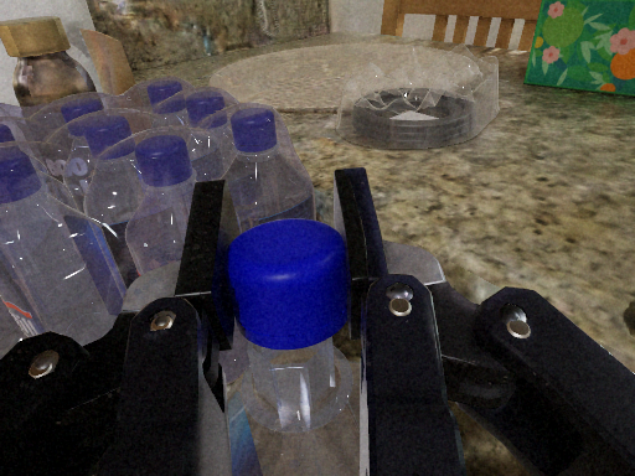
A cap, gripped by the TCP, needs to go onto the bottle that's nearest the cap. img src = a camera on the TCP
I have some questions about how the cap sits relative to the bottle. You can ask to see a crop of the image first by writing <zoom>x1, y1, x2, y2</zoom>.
<zoom>210, 180, 420, 390</zoom>
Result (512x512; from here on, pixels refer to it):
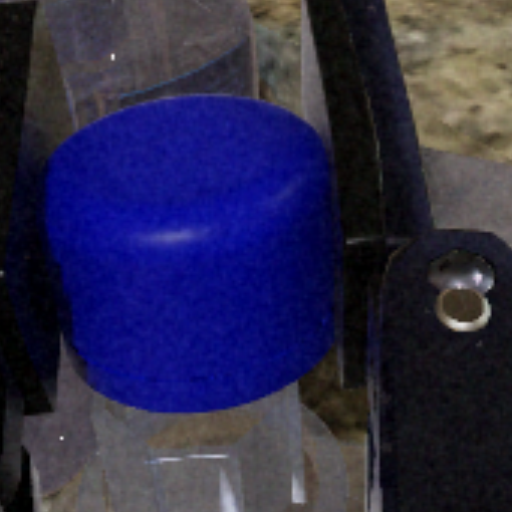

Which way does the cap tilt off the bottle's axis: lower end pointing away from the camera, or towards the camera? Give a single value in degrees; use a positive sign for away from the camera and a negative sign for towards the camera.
-7

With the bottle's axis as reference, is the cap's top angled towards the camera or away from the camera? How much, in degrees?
7 degrees away
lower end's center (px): (204,317)
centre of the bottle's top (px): (195,374)
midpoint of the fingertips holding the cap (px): (181,61)
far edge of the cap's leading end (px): (194,243)
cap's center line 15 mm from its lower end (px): (186,195)
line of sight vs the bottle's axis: 43 degrees
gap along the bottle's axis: 8.2 mm
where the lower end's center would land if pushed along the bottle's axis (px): (211,371)
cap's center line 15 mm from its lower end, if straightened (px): (190,206)
